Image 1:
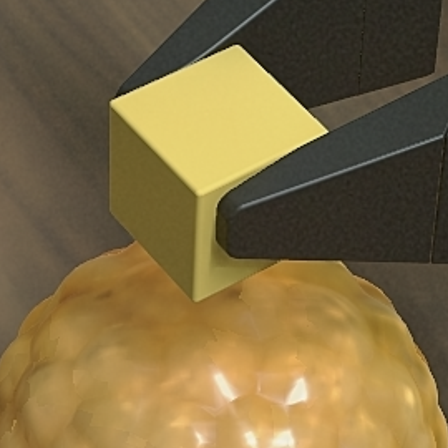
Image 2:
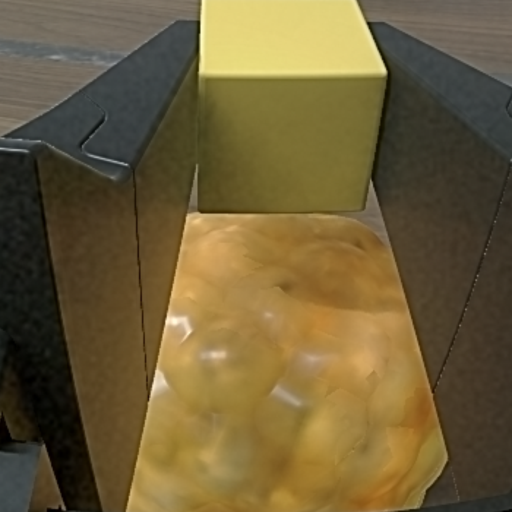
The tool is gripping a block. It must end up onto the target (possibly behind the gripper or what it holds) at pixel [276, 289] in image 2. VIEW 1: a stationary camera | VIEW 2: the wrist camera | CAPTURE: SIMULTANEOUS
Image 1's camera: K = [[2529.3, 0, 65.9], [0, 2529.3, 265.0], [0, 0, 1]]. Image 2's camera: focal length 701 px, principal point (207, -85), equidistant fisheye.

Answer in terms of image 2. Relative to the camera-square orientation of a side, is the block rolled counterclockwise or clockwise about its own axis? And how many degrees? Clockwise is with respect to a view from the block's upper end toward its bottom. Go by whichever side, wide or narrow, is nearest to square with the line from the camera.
counterclockwise, 7 degrees
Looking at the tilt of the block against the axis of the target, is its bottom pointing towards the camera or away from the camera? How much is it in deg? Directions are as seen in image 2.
away, 1 degree
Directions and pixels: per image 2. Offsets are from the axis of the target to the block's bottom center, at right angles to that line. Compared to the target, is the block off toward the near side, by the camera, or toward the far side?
Toward the far side, 6.7 mm.
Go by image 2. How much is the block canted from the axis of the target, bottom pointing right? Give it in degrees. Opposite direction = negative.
-1
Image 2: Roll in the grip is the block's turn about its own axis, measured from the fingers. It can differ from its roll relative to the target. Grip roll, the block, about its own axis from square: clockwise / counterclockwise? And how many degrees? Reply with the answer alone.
counterclockwise, 1 degree
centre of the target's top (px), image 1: (242, 297)
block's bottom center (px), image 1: (213, 227)
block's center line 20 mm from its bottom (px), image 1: (217, 137)
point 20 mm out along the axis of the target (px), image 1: (245, 216)
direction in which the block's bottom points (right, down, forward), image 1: [0.01, 0.69, 0.73]
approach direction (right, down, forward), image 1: [0.03, 0.67, 0.74]
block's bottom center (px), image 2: (276, 164)
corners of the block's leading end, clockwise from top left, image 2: (200, 120), (340, 120), (365, 213), (197, 215)
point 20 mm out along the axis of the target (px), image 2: (283, 202)
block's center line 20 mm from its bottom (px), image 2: (284, 57)
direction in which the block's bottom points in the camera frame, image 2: [-0.01, 0.95, 0.31]
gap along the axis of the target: 22.2 mm
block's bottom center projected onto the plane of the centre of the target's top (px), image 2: (269, 261)
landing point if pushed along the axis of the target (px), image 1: (211, 317)
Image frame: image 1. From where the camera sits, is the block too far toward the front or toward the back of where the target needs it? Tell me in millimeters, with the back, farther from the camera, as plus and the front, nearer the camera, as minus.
-4.7 mm
